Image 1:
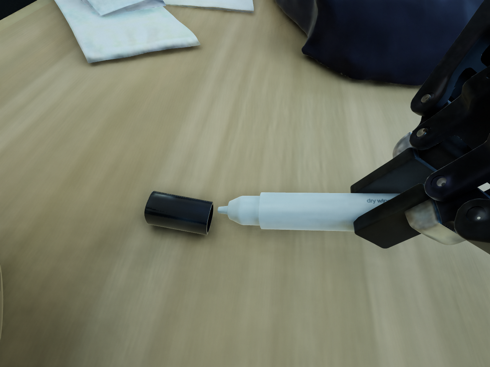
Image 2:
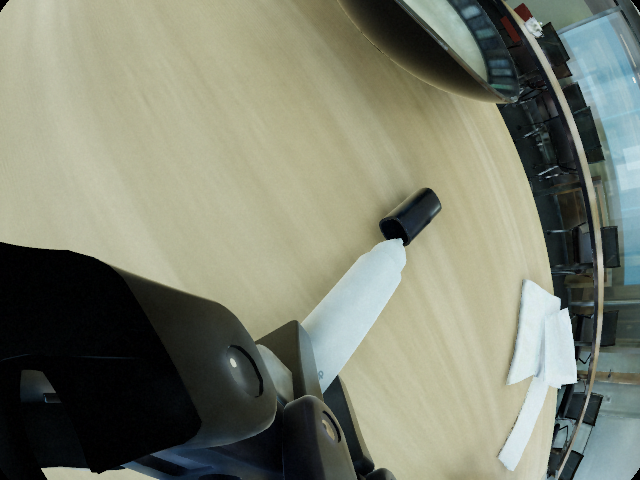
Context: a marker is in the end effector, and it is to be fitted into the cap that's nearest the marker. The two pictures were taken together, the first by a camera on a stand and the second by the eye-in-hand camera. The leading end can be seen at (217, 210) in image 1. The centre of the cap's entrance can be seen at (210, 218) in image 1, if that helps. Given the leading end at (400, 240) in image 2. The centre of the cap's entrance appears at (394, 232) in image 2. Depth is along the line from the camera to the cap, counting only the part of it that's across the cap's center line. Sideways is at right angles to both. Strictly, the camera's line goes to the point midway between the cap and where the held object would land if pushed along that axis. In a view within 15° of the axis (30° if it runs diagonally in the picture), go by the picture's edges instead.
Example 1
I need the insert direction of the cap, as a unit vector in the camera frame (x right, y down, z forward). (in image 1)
[-0.98, -0.18, 0.03]
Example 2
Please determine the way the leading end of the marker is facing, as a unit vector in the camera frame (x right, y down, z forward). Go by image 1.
[-0.97, 0.00, 0.23]
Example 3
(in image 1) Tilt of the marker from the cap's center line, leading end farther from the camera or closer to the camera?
Farther
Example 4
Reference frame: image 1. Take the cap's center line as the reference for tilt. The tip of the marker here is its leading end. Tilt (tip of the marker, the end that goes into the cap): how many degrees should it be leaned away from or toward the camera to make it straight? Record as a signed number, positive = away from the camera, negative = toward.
-13°
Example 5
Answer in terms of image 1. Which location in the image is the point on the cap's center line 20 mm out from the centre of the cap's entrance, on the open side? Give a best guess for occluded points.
(244, 224)
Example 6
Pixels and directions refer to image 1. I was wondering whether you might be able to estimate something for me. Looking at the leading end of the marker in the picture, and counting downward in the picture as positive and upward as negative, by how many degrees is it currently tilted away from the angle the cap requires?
+9°
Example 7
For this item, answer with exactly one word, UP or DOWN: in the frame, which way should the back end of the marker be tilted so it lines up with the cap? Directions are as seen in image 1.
DOWN
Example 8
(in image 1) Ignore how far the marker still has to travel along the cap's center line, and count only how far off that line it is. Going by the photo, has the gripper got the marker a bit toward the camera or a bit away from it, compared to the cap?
A bit toward the camera, 2.9 mm.
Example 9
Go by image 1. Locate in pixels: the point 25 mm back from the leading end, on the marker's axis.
(261, 210)
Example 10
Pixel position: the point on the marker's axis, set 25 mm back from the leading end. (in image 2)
(379, 269)
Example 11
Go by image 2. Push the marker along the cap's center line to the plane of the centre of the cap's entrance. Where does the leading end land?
(404, 236)
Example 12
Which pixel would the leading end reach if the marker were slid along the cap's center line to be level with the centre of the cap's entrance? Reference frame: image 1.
(211, 208)
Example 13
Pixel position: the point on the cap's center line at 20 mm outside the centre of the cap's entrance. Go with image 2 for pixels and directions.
(369, 255)
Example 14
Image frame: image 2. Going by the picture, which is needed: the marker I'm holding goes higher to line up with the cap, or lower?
higher
